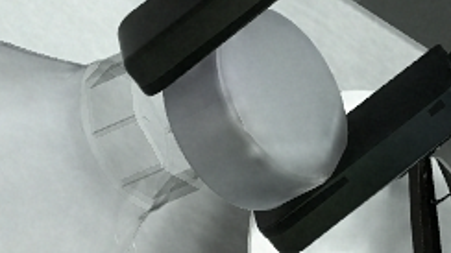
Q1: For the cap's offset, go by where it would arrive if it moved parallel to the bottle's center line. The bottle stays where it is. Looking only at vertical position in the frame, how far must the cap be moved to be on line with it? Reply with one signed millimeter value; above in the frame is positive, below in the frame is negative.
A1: +4.4 mm

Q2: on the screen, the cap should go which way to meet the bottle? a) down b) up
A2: b

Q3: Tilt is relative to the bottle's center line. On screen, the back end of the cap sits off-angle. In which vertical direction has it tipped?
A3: Up

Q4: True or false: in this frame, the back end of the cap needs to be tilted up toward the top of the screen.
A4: False

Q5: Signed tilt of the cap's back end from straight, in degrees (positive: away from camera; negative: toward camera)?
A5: -8°

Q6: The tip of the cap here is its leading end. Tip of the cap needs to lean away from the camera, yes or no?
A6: No
